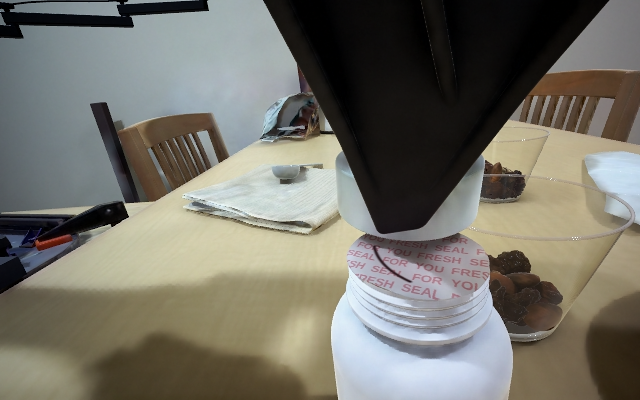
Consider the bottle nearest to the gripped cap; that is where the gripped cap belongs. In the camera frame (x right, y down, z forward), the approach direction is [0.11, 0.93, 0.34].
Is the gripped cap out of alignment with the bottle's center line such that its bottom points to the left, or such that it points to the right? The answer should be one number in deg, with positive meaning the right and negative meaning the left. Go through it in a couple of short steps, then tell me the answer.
Bottom at (403, 203)
10 mm back along its center line: (404, 175)
If it were straight, that would be at (403, 174)
The difference has a component of 1.6 px to the right
At about 3.22 px/mm, that's 1.6 / 3.22 = 0.5 mm
Its tail end leans asin(0.5 / 10) = 3° that way, so its bottom points to the left
Answer: -3
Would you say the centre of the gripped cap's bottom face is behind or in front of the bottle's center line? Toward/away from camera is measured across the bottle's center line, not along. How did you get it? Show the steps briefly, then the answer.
Bottom at (403, 203), bottle at (416, 252)
Gap along the axis ≈ 5.3 mm
Pushed straight on, it lands at (403, 217)
Its miss has a component of 33.4 px away from the viewer
Scale that way ≈ 1.49 px/mm
Offset = 33.4 / 1.49 = 22.4 mm
Answer: Behind
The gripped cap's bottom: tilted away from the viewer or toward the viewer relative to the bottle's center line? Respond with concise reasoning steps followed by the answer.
Bottom at (403, 203)
10 mm back along its center line: (404, 175)
If it were straight, that would be at (403, 174)
The difference has a component of 1.0 px toward the viewer
At about 0.88 px/mm, that's 1.0 / 0.88 = 1.1 mm
Its tail end leans asin(1.1 / 10) = 6° that way, so its bottom points away from the viewer
Answer: Away
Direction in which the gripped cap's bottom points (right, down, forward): [0.09, 0.89, 0.45]
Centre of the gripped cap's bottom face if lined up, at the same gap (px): (416, 234)
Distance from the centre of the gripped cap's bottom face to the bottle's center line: 22.7 mm
